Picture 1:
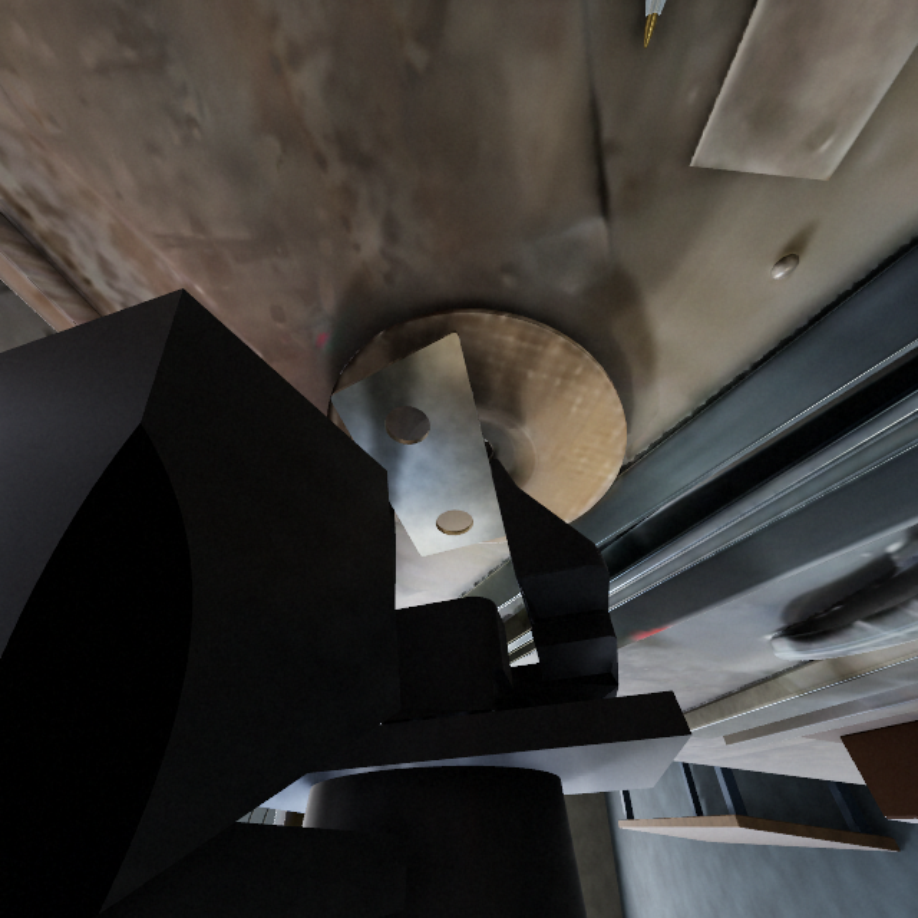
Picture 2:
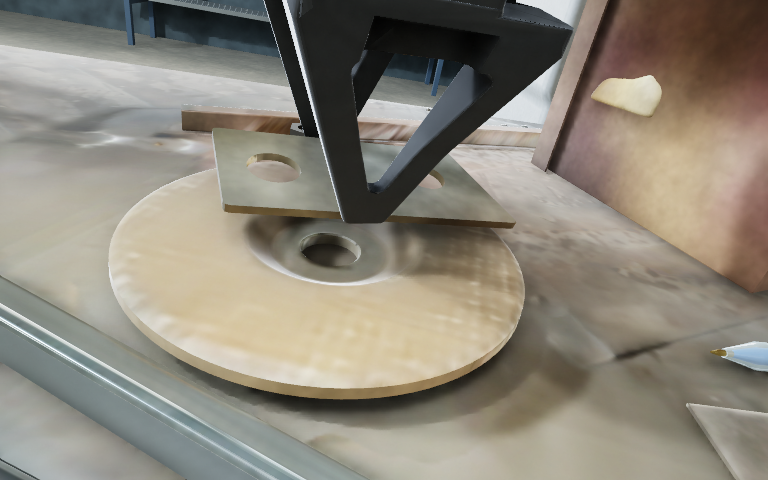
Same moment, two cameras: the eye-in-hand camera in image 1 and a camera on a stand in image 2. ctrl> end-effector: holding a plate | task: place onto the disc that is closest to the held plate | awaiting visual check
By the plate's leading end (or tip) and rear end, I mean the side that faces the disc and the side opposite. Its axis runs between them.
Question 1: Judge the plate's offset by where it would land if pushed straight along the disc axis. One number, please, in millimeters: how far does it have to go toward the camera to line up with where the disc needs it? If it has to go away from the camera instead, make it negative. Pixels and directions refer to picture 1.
-8 mm
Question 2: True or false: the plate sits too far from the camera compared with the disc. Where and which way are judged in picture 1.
False
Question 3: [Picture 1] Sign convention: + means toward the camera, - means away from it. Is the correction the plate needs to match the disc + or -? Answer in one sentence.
The correction is -.
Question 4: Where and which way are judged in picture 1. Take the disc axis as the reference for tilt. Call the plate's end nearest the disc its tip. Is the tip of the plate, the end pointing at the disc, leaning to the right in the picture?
No
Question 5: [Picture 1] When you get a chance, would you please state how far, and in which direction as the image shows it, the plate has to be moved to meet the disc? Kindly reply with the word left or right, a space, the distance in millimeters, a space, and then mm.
right 16 mm
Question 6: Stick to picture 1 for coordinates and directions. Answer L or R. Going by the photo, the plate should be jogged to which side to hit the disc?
R
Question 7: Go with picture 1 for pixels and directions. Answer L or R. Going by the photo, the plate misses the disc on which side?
L
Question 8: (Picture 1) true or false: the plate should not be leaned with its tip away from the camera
true
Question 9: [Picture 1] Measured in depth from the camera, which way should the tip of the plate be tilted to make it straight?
Toward the camera
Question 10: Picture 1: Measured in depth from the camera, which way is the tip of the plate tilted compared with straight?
Away from the camera
